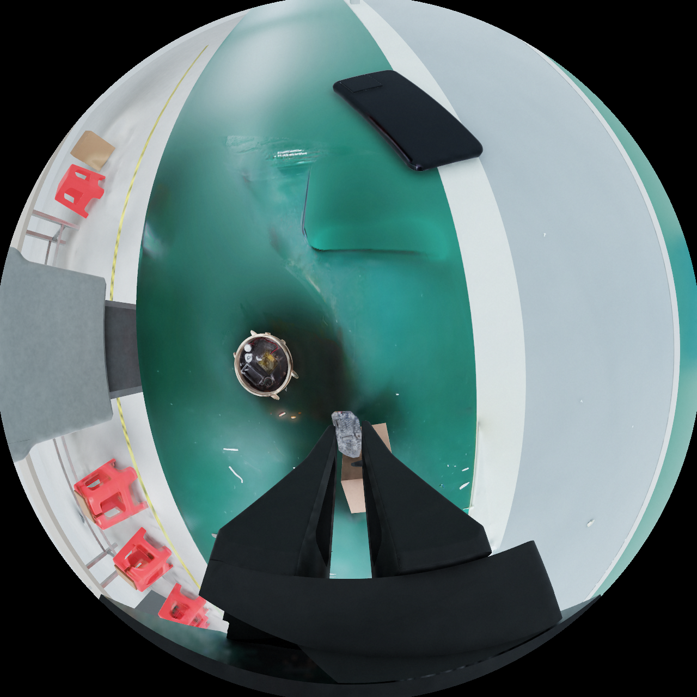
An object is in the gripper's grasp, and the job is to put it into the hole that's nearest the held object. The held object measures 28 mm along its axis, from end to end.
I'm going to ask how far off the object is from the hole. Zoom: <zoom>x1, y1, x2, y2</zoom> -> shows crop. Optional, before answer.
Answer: <zoom>300, 390, 400, 490</zoom>
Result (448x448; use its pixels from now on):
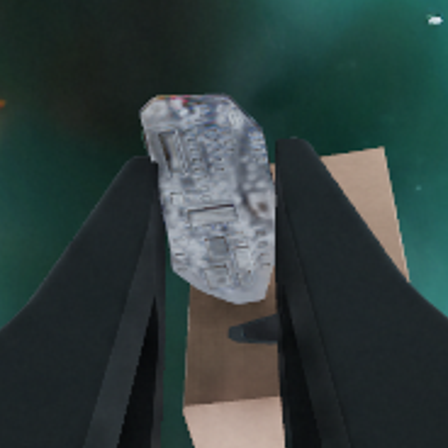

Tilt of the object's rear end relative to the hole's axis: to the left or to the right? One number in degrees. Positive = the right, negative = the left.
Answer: -1

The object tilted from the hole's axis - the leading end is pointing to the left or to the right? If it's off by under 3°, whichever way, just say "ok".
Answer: ok
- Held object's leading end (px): (244, 301)
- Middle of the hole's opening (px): (306, 324)
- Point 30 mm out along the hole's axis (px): (264, 110)
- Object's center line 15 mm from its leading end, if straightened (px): (220, 198)
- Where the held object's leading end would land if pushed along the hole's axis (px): (251, 328)

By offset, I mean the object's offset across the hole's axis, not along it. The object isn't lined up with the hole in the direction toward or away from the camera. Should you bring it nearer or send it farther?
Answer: Nearer
